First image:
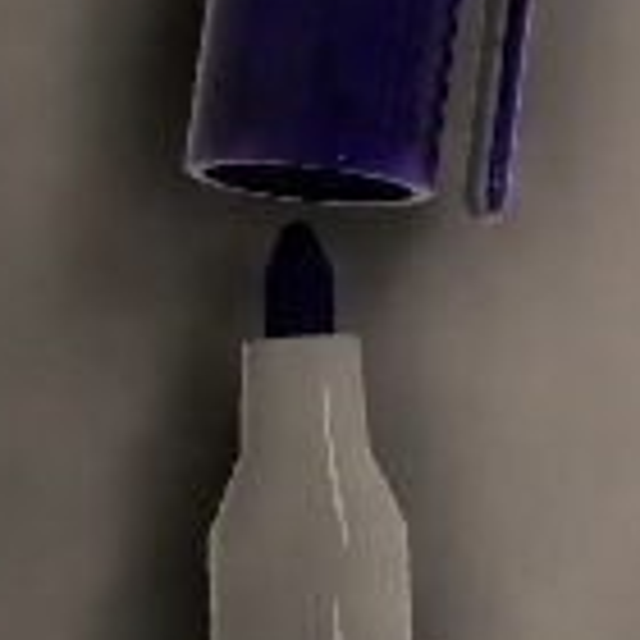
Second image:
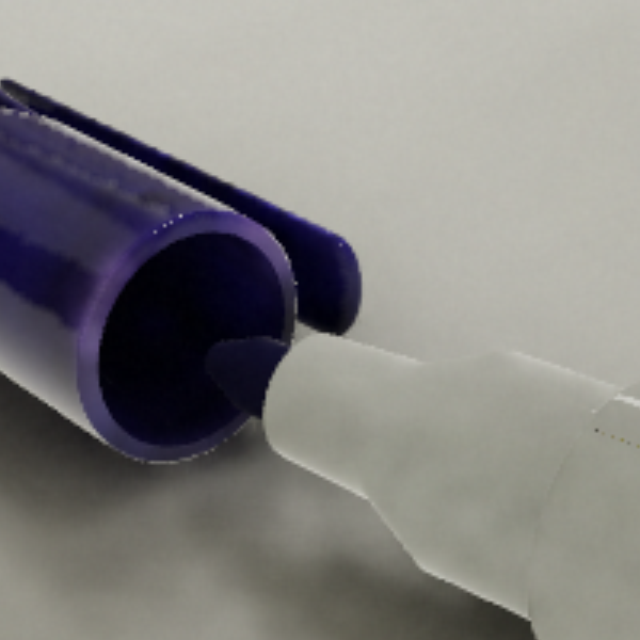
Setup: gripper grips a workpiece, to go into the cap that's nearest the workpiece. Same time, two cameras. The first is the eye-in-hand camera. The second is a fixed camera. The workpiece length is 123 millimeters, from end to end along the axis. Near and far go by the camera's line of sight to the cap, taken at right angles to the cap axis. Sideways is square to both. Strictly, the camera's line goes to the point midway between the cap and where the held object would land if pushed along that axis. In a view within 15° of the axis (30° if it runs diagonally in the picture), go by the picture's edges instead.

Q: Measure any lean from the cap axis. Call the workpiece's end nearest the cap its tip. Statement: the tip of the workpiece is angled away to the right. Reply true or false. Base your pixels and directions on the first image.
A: false
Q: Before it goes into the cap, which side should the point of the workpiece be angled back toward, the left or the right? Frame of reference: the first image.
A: It should be angled back toward the right.
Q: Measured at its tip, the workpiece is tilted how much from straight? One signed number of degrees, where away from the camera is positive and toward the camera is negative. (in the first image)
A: -2°
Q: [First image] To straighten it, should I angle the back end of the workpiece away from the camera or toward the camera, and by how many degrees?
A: Toward the camera, 2 degrees
